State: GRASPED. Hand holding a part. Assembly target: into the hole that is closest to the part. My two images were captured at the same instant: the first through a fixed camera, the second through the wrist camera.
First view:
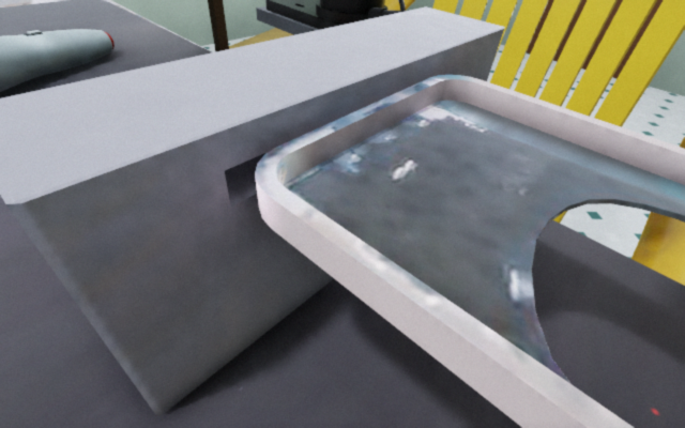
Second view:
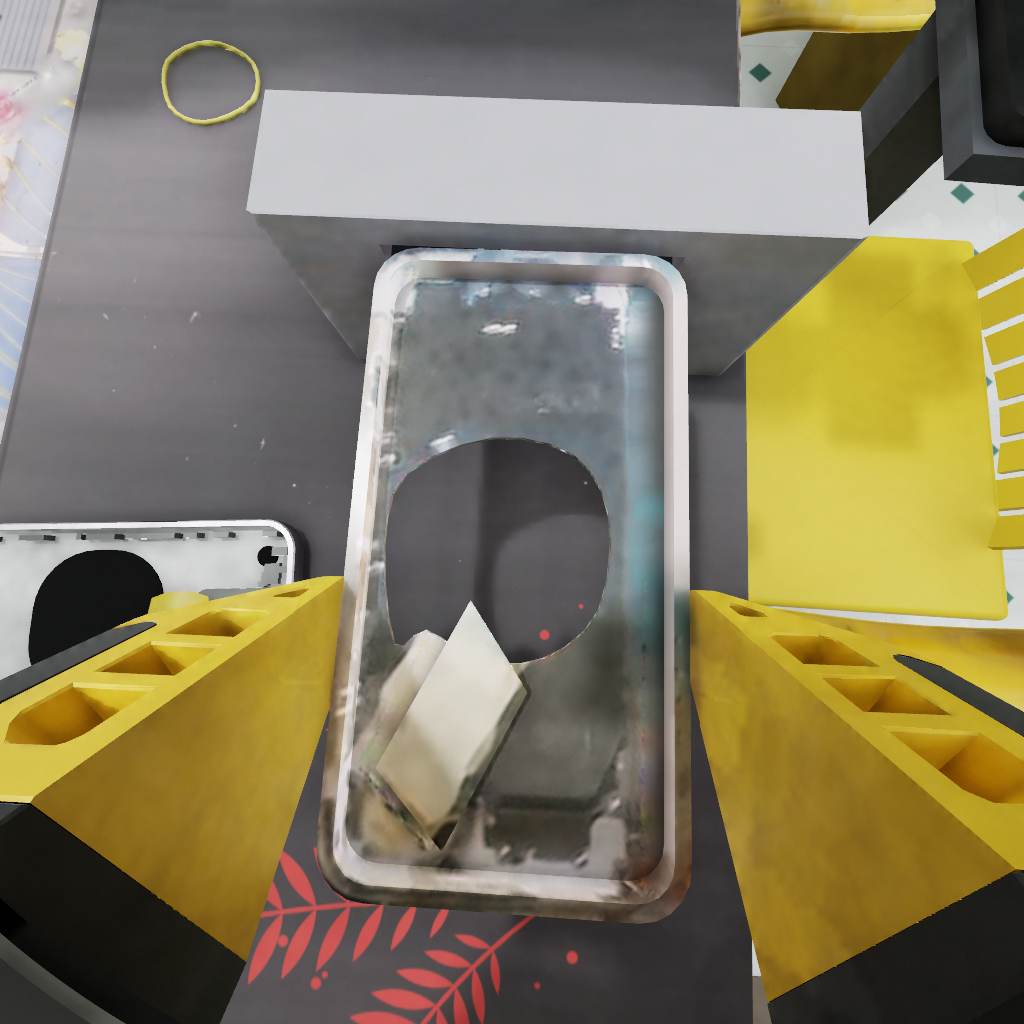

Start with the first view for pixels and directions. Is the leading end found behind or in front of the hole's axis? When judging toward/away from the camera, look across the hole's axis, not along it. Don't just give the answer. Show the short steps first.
The first view: leading end at (365, 120), hole at (360, 126)
The second view: leading end at (530, 262), hole at (530, 263)
Let g be the gap along the axis, d the offset away from the first view's camera, and s the offset downward in the first view
s ≈ -2.0 mm
In the first view it looks 0.6 mm out along the axis: 0.84 g + 0.55 d + 0.01 s = 0.6
In the second view it looks -0.1 mm across the axis (right is positive): 0.84 d - 0.54 s = -0.1
Solving: g = 1.7 mm, d = -1.4 mm
So: in front
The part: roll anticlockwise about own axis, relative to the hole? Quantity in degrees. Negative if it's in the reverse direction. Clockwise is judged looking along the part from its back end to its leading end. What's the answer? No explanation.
+1
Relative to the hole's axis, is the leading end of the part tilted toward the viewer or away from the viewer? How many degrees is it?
0°
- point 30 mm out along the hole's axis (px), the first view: (461, 176)
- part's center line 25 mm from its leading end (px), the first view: (451, 161)
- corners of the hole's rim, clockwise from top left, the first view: (224, 170), (443, 74), (437, 101), (230, 206)
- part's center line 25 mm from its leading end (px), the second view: (526, 350)
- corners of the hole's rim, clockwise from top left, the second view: (379, 244), (685, 257), (672, 281), (389, 268)
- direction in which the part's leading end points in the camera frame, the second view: [0.05, -0.99, 0.13]
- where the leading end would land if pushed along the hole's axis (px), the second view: (530, 256)
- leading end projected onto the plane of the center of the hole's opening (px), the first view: (360, 118)
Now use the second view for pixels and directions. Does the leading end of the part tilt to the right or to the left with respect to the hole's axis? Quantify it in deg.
0°
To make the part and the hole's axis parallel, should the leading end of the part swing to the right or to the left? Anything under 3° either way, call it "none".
none
